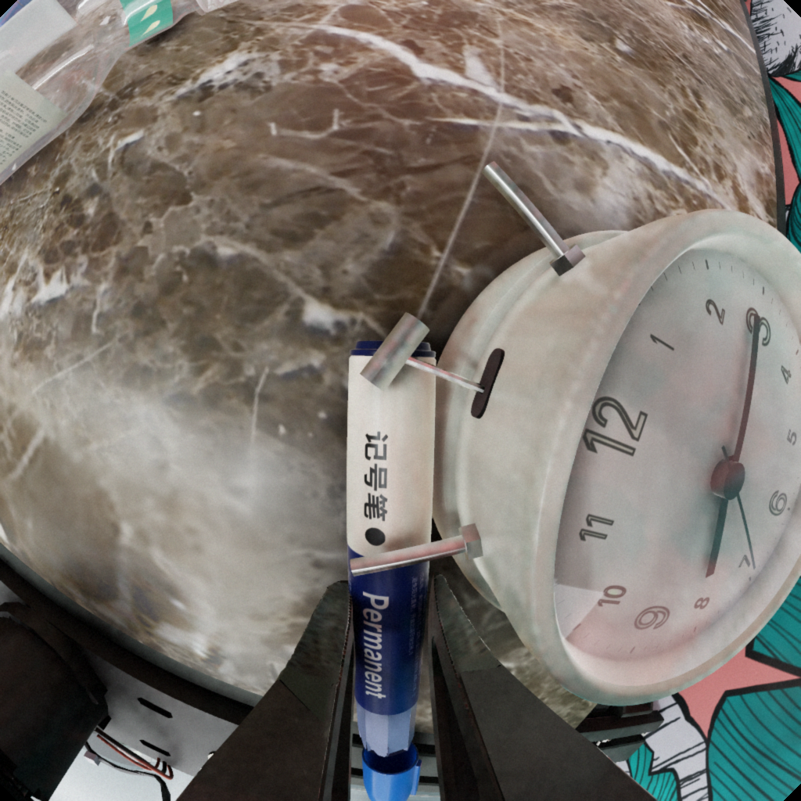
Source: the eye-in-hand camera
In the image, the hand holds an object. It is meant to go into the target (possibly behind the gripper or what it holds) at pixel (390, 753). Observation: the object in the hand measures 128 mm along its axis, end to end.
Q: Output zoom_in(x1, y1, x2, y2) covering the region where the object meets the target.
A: zoom_in(310, 551, 560, 801)
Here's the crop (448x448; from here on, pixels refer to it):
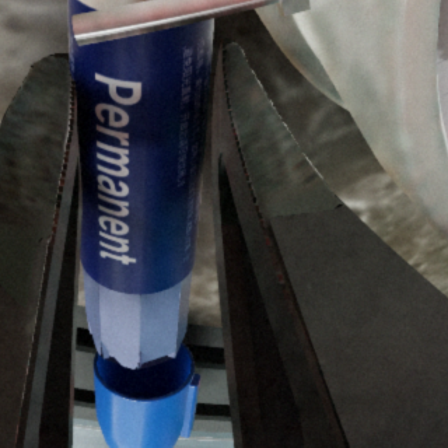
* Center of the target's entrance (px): (144, 363)
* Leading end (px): (137, 333)
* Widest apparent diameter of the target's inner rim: 94 px
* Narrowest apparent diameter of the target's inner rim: 66 px
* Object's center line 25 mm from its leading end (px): (138, 261)
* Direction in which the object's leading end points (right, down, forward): [-0.03, 0.99, 0.12]
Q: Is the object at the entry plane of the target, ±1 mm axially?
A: No
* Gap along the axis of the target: 14.2 mm
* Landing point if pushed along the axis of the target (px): (136, 368)
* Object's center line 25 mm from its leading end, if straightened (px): (140, 255)
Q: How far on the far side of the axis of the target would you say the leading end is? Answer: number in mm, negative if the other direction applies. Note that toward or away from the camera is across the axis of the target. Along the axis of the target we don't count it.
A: -1.7
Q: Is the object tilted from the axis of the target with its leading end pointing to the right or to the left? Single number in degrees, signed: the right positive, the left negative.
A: +0.6
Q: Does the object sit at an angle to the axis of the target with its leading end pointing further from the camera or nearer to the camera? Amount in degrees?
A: 3.3° further
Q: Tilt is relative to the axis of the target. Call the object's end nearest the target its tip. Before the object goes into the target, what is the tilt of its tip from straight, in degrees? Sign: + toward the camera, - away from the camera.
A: -3.3°
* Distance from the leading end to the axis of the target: 2.2 mm
